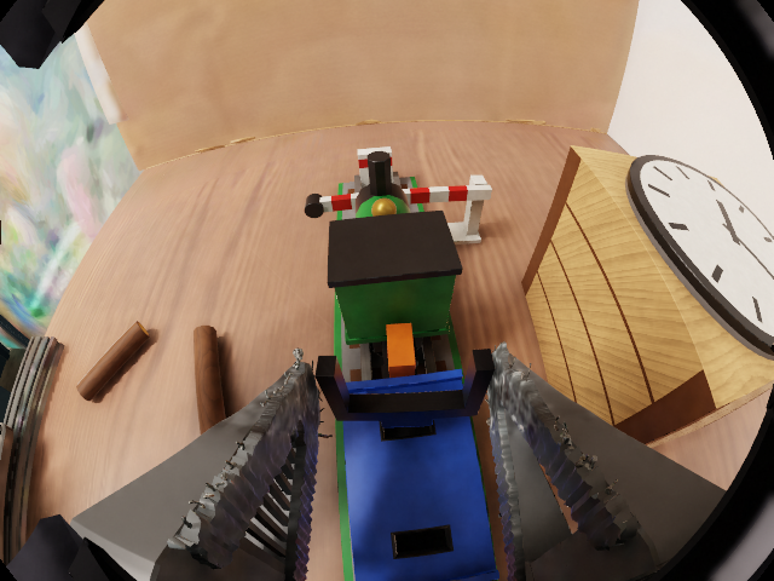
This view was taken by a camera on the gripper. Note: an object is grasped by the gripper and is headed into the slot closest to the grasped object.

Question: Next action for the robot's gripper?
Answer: Swing the object's tail end 8 deg toward the bottom of the picture, pivoting on its bottom. Turn it 5 deg anticlockwise, as seen from its tail end. Then push it straight in.
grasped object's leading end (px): (406, 419)
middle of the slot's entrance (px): (407, 425)
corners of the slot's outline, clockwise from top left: (381, 417), (430, 411), (433, 432), (383, 438)
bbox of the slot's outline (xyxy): [381, 411, 433, 438]
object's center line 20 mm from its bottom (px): (406, 398)
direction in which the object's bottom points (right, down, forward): [0.07, 0.72, 0.70]

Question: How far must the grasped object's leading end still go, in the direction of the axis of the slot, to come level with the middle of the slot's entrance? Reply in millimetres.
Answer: Can't tell exactly from nearly end-on: probably 2 to 17 mm. A look from the side would settle it.
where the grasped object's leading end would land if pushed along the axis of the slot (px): (406, 425)
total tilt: 8 deg
